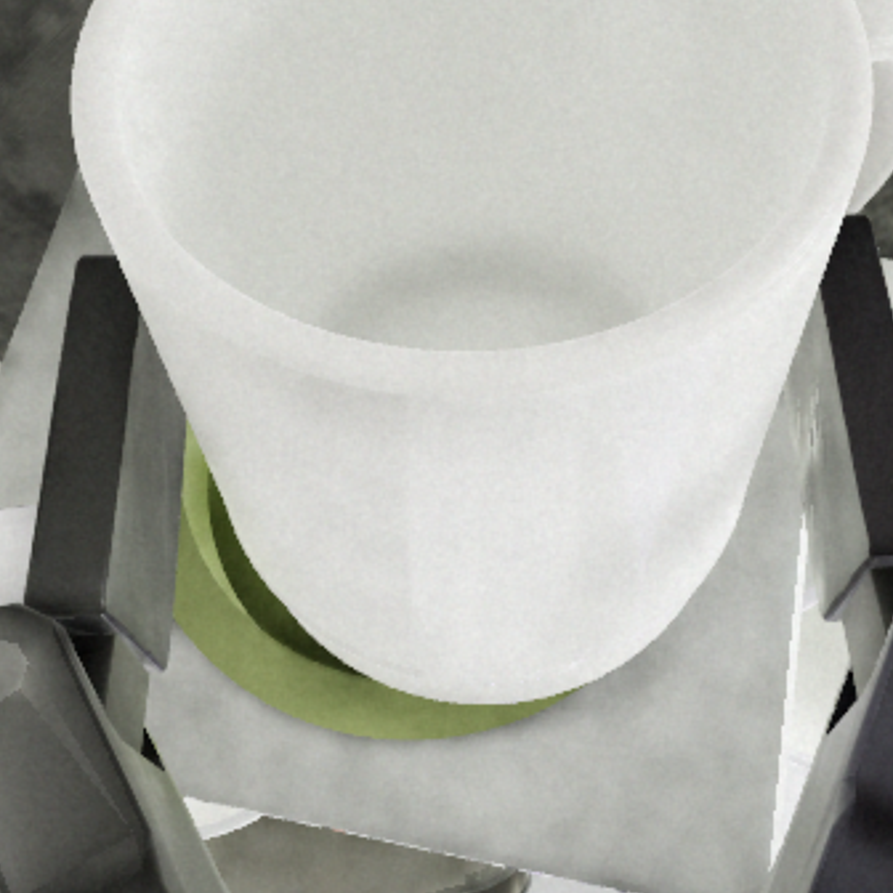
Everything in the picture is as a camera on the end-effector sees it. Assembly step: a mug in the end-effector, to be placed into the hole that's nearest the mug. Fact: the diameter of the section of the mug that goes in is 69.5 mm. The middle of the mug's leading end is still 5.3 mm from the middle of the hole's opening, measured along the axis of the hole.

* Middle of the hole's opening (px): (419,429)
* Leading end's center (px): (486,467)
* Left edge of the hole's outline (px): (179,473)
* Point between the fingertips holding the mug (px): (477,233)
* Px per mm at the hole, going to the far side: 6.5
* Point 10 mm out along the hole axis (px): (414,407)
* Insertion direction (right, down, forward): [0.02, 0.45, 0.89]
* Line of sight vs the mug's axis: 25°
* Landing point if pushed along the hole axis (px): (487,478)
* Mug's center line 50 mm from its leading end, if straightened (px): (473,332)
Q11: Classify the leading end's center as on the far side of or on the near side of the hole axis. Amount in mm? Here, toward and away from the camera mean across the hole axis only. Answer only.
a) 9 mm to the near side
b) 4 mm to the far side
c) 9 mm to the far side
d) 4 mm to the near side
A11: a
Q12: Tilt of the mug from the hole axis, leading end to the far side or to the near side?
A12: Near side
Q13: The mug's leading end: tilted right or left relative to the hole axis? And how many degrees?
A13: Left, 2°
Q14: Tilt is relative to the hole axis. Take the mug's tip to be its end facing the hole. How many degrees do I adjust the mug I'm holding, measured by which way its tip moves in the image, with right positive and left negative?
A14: 2°
